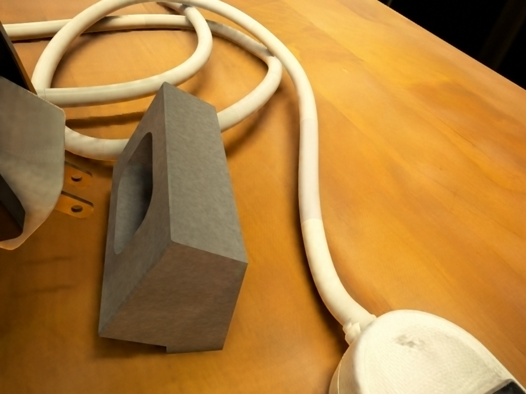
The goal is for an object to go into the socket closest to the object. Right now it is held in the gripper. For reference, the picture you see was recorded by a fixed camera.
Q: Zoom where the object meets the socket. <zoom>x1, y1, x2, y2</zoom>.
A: <zoom>0, 60, 310, 370</zoom>
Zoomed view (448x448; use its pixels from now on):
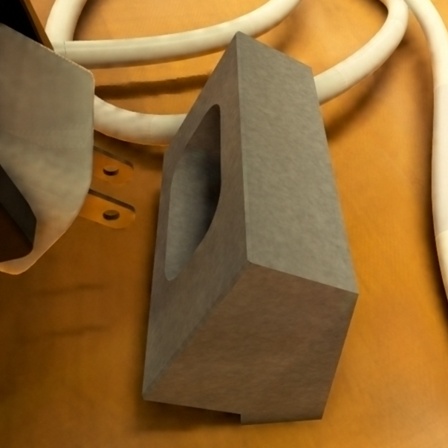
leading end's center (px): (130, 197)
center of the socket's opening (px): (193, 187)
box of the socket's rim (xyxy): [164, 103, 221, 279]
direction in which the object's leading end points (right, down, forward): [0.62, 0.37, 0.70]
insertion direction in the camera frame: [0.79, 0.32, 0.52]
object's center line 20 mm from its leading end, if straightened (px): (26, 164)
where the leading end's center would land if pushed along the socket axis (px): (188, 216)
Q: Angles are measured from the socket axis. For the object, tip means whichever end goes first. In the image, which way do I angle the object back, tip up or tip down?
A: Tip up
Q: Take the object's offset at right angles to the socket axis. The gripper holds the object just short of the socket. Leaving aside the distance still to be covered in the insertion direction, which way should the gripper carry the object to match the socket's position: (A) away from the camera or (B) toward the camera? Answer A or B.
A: A
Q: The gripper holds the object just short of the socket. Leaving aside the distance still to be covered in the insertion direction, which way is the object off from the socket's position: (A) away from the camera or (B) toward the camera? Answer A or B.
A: B
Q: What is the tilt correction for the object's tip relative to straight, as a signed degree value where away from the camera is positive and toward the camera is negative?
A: -14°
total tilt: 15°
